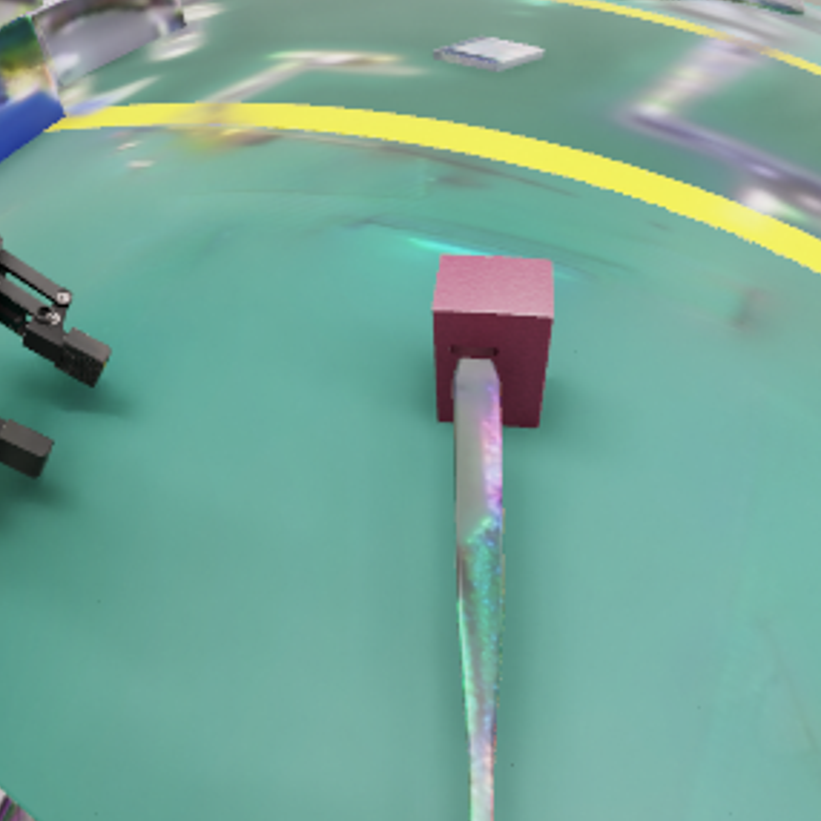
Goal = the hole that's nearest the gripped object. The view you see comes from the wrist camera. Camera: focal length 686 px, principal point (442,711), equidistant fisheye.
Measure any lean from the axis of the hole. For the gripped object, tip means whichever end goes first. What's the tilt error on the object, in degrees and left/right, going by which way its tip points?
5° left
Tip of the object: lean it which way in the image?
Right
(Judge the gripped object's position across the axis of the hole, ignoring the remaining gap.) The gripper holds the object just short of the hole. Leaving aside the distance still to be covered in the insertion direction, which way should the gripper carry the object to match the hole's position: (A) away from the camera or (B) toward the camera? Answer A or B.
A
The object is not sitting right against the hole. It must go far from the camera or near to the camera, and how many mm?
Far from the camera, by 2.2 mm.
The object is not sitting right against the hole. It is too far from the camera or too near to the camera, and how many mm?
Too near to the camera, by 2.2 mm.
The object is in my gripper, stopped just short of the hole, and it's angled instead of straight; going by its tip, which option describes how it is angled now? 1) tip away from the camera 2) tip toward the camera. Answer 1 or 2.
2
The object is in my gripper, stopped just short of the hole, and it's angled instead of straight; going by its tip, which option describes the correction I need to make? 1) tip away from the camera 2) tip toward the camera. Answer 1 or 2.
1
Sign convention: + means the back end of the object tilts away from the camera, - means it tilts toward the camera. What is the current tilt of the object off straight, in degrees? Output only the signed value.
+4
